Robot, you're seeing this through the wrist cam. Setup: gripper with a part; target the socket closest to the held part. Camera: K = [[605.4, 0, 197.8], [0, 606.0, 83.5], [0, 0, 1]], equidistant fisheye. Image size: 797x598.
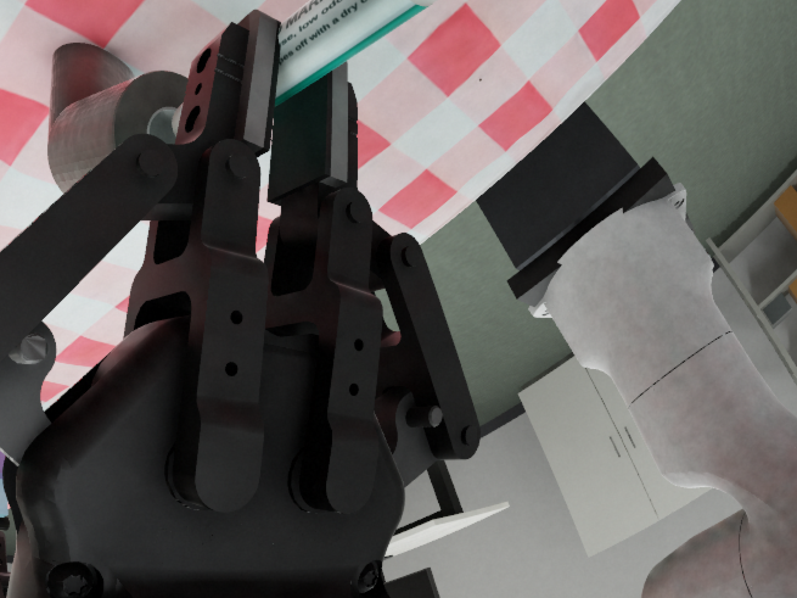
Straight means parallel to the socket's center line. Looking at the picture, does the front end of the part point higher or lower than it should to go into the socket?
lower

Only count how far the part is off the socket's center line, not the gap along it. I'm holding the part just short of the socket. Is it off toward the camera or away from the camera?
It's off away from the camera.

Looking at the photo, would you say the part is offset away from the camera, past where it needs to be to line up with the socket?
Yes

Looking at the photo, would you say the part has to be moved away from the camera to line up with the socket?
No

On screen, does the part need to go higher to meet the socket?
No

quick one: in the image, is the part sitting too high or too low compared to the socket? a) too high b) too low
a

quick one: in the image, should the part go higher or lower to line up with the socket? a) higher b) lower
b

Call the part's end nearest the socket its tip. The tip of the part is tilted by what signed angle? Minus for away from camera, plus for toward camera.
-5°

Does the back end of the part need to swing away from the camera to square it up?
Yes

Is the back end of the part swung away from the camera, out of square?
No
